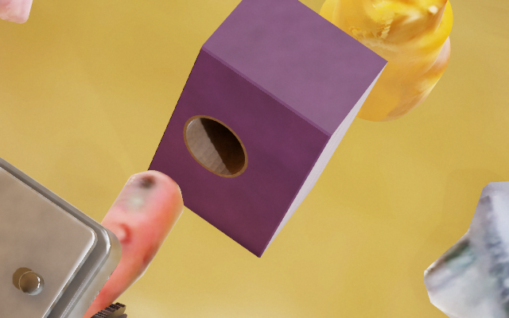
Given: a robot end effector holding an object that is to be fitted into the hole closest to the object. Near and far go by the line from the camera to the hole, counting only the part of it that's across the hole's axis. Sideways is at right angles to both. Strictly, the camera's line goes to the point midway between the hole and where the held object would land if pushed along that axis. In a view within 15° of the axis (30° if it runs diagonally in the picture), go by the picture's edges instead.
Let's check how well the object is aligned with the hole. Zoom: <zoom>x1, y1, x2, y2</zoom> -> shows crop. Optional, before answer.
<zoom>70, 80, 270, 280</zoom>
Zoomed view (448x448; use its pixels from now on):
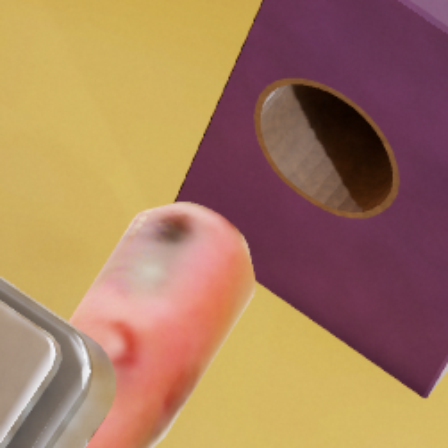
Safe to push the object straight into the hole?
No. Swing the object's back end 5.9 degrees left and 6.9 degrees closer to the camera, pivoting on its leading end. Move the object 5.7 mm right and 13.3 mm closer to the camera. Then guide it straight in.
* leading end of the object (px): (208, 234)
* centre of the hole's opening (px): (326, 149)
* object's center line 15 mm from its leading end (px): (160, 308)
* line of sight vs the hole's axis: 54.2 degrees
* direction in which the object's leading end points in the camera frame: [0.46, -0.74, 0.49]
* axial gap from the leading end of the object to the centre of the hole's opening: 17.1 mm
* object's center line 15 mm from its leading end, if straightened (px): (156, 297)
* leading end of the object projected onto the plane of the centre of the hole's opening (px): (267, 164)
